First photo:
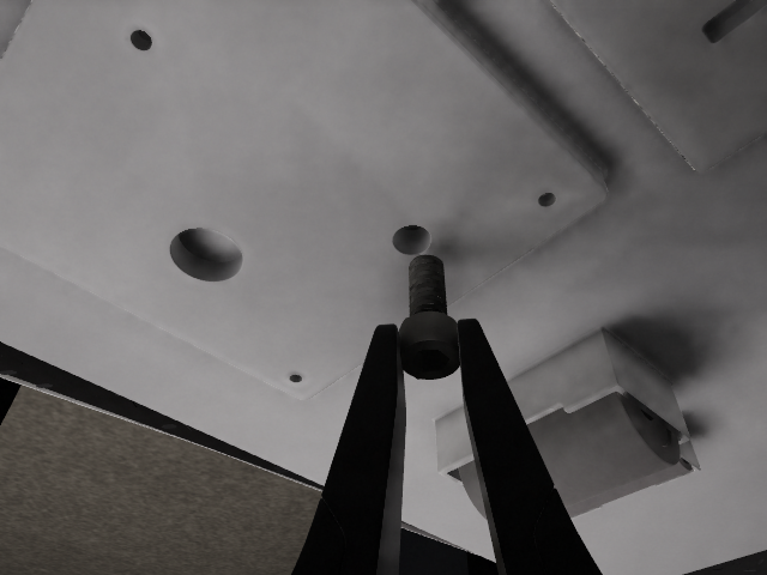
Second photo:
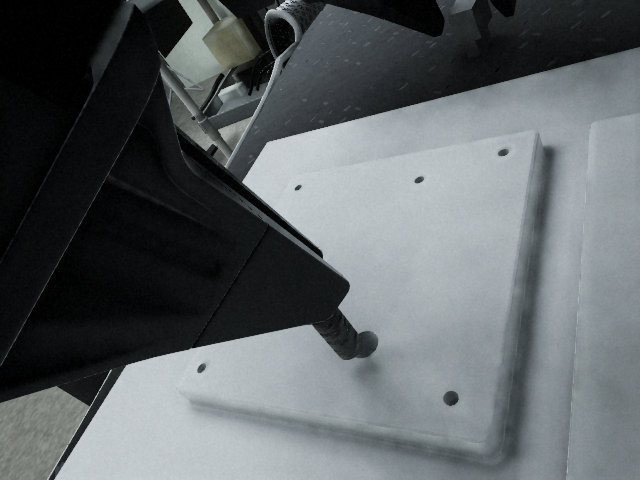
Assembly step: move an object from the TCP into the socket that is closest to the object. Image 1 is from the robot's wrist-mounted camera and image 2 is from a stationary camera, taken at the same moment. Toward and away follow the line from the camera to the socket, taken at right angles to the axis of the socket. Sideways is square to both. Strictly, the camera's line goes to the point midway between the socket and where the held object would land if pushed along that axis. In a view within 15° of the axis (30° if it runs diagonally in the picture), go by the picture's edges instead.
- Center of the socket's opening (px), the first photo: [412, 240]
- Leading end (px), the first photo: [426, 266]
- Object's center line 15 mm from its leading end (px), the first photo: [428, 313]
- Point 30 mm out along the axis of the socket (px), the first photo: [414, 337]
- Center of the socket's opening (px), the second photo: [363, 344]
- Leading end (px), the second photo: [350, 347]
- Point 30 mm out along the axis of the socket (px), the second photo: [312, 281]
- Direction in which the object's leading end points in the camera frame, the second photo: [0.48, 0.66, 0.58]
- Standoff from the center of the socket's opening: 5.5 mm
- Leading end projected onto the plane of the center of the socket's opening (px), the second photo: [359, 357]
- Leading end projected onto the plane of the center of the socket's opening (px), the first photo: [425, 250]
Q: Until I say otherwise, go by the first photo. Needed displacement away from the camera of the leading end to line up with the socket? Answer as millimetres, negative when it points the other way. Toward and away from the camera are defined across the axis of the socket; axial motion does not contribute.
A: -3.2
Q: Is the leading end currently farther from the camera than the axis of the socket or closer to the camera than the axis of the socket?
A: Farther
